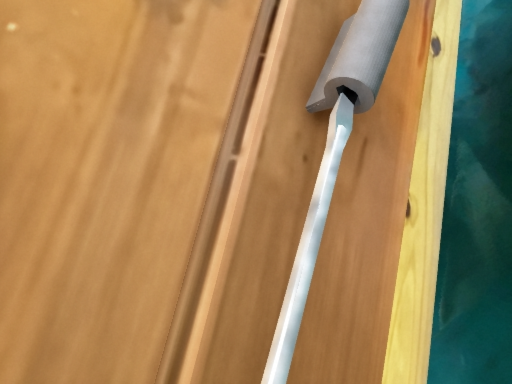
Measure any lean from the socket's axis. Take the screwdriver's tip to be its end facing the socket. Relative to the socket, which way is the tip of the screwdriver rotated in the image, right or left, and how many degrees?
Left, 5 degrees
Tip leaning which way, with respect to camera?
Away from the camera.
